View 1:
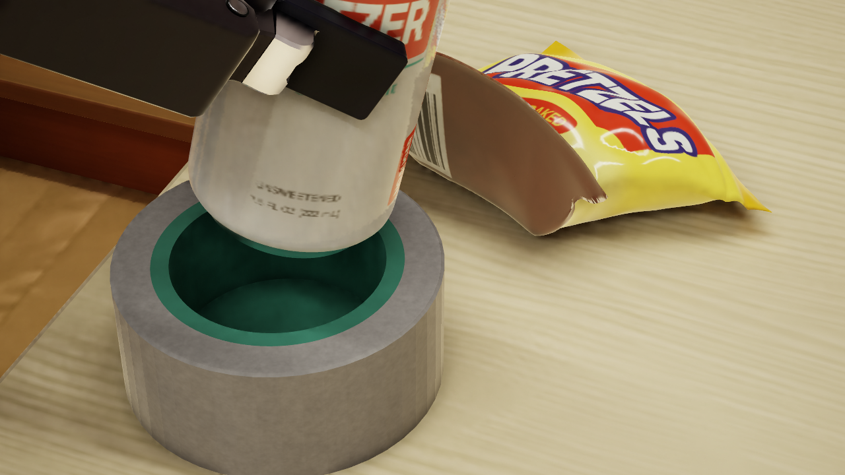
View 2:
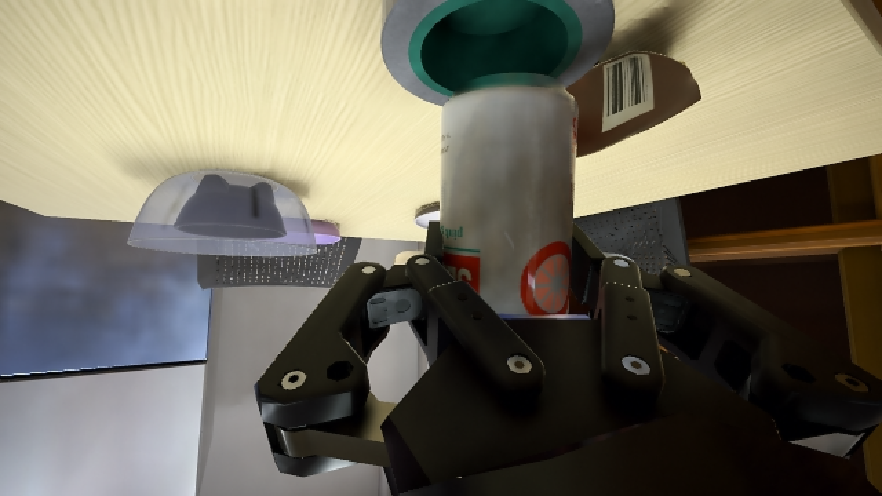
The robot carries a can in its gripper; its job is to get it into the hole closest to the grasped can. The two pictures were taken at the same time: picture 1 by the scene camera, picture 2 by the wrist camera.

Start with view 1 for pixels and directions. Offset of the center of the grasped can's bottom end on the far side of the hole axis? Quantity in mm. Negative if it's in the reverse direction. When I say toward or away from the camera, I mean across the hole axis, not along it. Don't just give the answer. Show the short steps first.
View 1: leading end at (286, 204), hole at (277, 259)
View 2: leading end at (507, 92), hole at (492, 57)
Let g be the gap along the axis, d the offset away from view 1's camera, and s the offset to the right in view 1
s ≈ 3.5 mm
In view 1 it looks 14.9 mm out along the axis: 0.76 g + 0.65 d = 14.9
In view 2 it looks 6.2 mm across the axis (right is positive): 0.98 d - 0.18 s = 6.2
Solving: g = 13.6 mm, d = 7.0 mm
Answer: 7.0
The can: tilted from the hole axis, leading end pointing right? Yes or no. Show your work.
Leading end at (286, 204)
50 mm back along its center line: (319, 57)
If it were straight, that would be at (277, 55)
The difference has a component of 41.8 px right
At about 3.84 px/mm, that's 41.8 / 3.84 = 10.9 mm
Its rear end leans asin(10.9 / 50) = 13° that way, so its leading end points left
Answer: No
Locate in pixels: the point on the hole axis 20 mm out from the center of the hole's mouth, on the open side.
(274, 203)
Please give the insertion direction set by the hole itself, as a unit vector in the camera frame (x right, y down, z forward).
[0.00, 0.77, 0.64]
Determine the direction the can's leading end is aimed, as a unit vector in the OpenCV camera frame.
[-0.22, 0.76, 0.62]
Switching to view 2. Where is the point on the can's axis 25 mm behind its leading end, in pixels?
(505, 151)
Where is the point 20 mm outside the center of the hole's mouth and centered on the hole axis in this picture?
(493, 101)
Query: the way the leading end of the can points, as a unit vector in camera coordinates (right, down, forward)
[0.01, -0.99, -0.11]
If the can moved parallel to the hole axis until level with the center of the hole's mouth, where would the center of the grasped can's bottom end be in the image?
(506, 62)
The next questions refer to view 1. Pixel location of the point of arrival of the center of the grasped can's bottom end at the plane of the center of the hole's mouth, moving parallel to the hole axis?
(289, 242)
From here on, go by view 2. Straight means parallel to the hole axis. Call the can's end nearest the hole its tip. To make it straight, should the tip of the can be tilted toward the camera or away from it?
The tip should be tilted 12° away from the camera.
